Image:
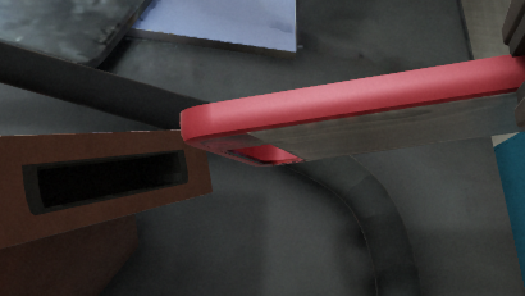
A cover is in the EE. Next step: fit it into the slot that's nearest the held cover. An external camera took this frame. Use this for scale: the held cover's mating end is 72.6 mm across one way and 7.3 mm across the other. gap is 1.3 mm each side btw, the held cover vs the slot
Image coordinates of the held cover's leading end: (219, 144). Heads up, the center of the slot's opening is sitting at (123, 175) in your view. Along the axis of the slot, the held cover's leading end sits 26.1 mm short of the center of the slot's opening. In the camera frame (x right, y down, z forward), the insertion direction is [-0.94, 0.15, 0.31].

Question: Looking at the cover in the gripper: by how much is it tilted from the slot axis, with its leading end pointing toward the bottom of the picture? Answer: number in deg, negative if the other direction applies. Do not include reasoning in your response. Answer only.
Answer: -1
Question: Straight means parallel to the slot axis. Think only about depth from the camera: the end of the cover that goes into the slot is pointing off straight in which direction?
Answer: Toward the camera
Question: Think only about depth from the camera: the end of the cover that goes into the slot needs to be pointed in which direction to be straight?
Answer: Away from the camera
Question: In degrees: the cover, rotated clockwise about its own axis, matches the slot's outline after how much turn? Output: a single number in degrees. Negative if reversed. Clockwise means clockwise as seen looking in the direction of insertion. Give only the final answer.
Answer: -8
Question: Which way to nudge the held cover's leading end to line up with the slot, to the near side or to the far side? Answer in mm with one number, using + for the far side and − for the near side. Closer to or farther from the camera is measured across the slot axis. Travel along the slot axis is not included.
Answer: -7.9
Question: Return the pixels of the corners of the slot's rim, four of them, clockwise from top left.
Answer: (35, 166), (177, 152), (182, 182), (43, 210)
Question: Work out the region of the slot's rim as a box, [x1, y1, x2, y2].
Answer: [35, 152, 182, 210]
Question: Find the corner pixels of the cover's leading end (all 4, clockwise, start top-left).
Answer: (174, 113), (249, 145), (251, 167), (177, 144)
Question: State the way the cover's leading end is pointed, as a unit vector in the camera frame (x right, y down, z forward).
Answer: [-0.96, 0.13, 0.24]
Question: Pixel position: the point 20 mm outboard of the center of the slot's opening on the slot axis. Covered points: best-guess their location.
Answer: (189, 165)
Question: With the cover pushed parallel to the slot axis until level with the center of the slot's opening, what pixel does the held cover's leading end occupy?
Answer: (134, 159)
